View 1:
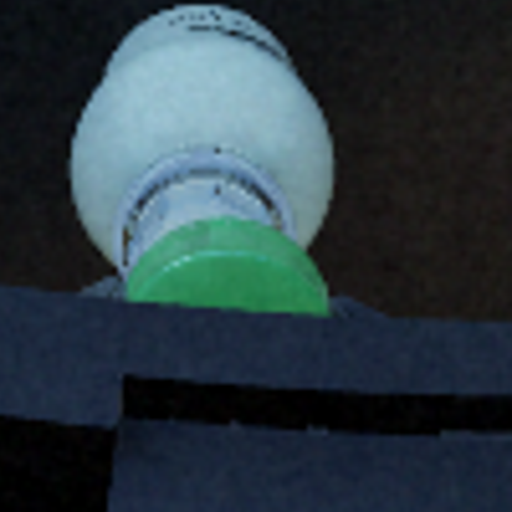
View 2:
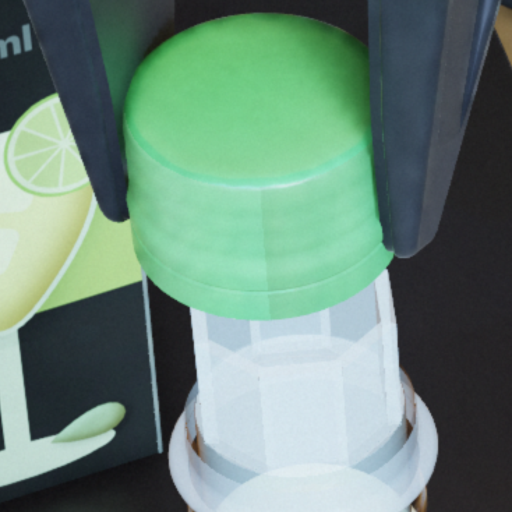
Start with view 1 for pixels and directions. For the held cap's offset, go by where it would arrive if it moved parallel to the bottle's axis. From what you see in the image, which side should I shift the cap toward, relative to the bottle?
The left
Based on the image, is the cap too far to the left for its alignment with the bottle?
No
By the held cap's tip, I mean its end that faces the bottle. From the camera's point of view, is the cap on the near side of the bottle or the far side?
The far side.
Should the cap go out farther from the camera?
No
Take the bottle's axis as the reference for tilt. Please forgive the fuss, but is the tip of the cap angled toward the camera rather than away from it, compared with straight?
No
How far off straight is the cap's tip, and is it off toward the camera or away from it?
3°, away from the camera
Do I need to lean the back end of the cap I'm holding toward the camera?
No.
